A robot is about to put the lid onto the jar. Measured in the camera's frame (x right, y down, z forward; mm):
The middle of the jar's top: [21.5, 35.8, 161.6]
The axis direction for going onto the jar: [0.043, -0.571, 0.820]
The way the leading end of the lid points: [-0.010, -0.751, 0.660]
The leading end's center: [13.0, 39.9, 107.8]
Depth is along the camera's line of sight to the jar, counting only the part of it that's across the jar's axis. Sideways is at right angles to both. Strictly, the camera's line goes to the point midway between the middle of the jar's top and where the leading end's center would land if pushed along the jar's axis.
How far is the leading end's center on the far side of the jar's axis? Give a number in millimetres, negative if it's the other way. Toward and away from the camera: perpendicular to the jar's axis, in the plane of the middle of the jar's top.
-28
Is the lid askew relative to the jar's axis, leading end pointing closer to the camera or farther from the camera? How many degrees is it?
14° closer
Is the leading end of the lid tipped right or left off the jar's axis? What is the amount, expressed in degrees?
1° left
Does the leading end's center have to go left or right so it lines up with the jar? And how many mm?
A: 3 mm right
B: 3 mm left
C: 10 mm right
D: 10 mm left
A
